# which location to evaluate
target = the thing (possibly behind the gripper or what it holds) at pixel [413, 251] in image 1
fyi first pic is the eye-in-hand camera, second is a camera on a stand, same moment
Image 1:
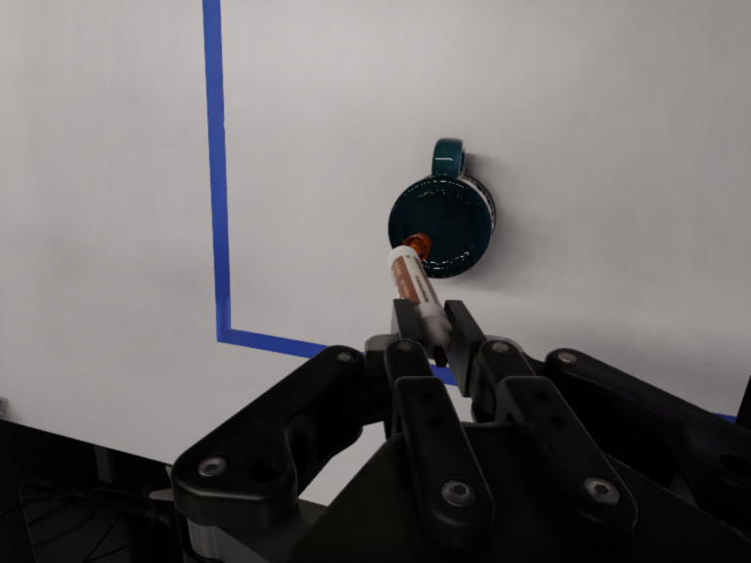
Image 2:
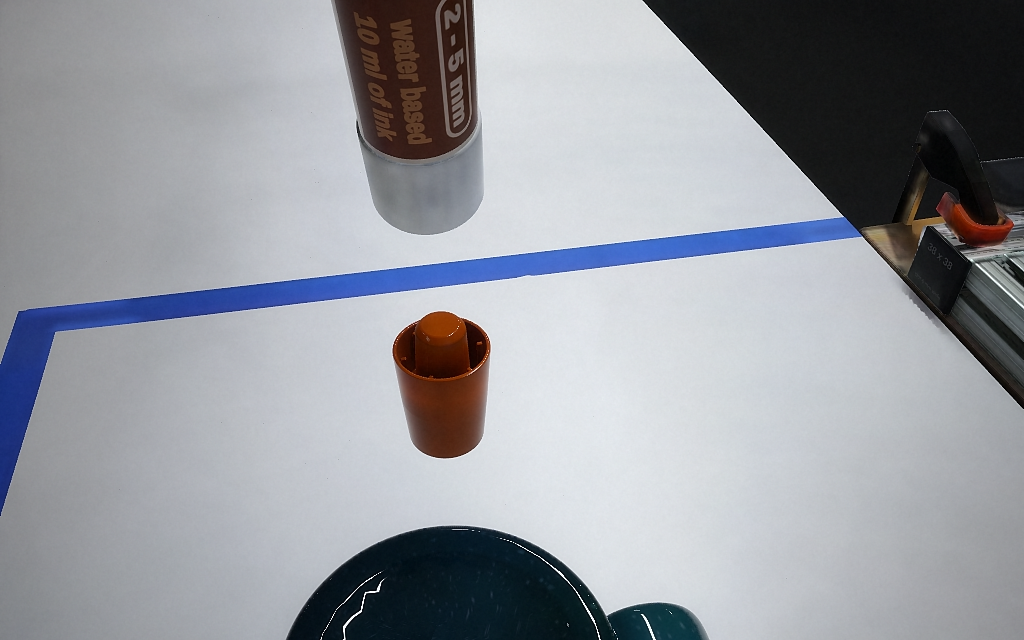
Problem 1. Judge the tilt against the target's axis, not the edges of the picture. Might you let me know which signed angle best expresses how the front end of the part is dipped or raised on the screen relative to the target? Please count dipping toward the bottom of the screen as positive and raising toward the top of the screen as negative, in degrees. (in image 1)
-6°
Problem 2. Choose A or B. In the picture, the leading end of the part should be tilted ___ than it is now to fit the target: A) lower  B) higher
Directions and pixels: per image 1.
A
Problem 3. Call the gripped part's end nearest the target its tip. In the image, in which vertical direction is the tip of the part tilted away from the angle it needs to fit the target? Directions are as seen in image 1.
Up
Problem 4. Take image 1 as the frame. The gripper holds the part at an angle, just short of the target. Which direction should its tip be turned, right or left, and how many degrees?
Right, 18 degrees
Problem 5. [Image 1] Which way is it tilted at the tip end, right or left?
left
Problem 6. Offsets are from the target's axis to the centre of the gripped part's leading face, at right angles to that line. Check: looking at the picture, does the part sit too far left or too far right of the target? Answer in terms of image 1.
Too far left
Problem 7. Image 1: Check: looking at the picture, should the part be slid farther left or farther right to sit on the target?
Farther right
